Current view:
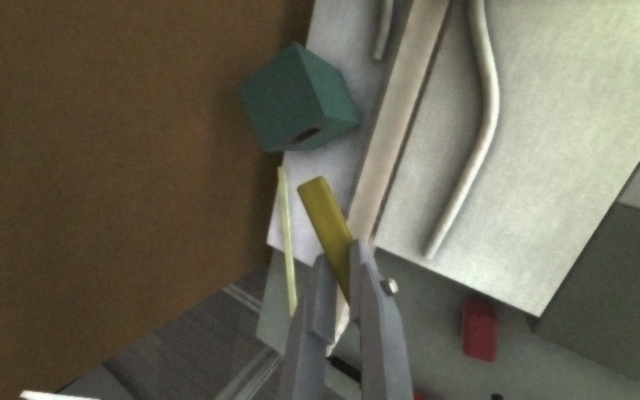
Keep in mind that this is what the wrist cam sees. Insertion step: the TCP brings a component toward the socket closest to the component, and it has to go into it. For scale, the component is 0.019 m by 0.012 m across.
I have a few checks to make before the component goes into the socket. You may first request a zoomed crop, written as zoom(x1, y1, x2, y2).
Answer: zoom(180, 70, 370, 260)
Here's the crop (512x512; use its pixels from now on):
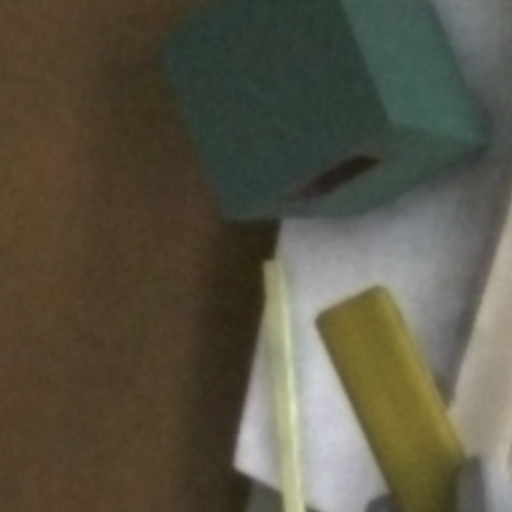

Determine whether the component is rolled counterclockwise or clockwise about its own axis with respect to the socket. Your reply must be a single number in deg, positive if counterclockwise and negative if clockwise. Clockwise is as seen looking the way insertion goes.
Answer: -20.4

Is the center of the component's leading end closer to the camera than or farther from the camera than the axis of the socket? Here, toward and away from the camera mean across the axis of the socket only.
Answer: closer

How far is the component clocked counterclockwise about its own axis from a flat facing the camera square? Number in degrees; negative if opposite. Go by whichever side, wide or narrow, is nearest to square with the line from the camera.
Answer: 9.0

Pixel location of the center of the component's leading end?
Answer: [350, 300]

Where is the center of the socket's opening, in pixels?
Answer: [333, 178]

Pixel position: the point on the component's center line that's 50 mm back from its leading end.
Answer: [438, 496]

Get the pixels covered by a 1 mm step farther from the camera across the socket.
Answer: 1.0

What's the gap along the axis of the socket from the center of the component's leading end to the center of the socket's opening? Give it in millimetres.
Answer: 30 mm

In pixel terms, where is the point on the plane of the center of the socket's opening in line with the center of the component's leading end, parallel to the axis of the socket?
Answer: [301, 180]

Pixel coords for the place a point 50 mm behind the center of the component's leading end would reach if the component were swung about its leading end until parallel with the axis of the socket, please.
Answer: [430, 496]
